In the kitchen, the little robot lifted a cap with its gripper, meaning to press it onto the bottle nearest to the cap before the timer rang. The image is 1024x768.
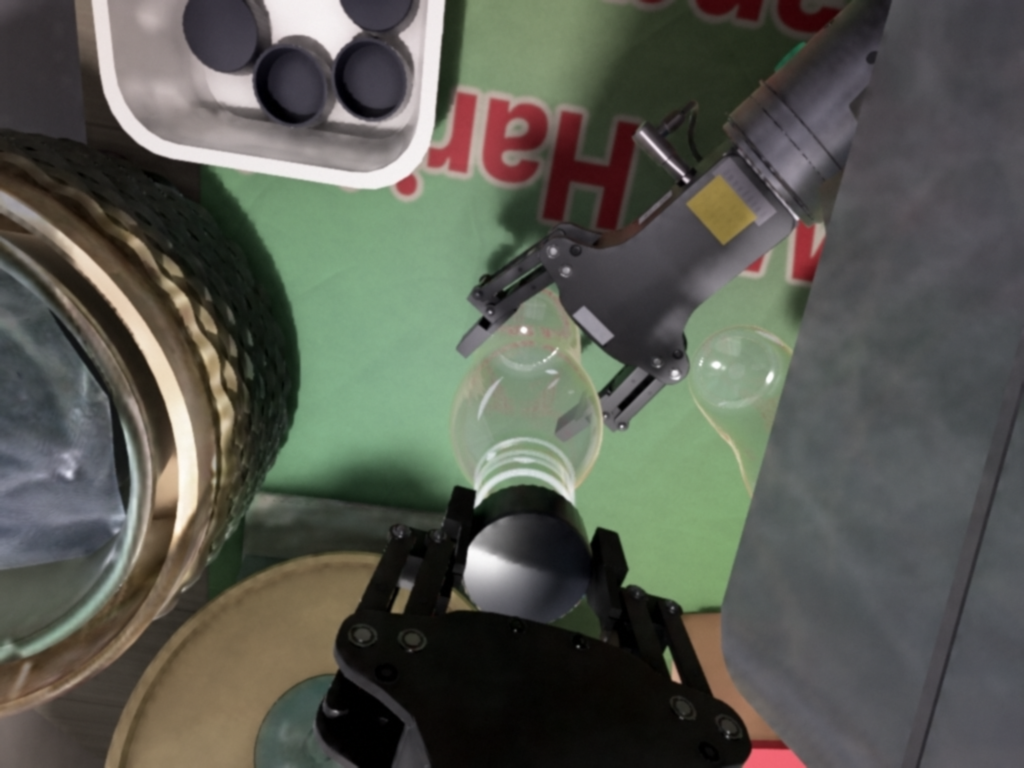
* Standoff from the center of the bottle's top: 5.9 mm
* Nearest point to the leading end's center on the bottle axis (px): (523, 525)
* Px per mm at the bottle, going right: 3.0
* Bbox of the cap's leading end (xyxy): [463, 484, 586, 594]
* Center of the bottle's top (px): (523, 514)
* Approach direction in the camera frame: [0.03, -0.37, 0.93]
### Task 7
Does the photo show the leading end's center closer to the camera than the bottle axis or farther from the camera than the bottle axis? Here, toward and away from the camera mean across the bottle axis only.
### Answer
Farther
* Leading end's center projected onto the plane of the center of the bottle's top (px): (525, 530)
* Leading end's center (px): (525, 540)
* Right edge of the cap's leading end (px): (586, 541)
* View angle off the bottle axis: 33.6°
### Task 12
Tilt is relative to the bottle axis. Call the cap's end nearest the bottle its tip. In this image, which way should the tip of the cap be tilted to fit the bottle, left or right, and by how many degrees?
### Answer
Right, 2.4 degrees
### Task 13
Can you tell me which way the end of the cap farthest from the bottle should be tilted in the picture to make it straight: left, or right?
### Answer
Left
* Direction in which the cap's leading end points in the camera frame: [-0.01, -0.27, 0.96]
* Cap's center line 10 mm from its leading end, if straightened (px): (524, 560)
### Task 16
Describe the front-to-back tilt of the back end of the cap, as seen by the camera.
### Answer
Leaning toward the camera
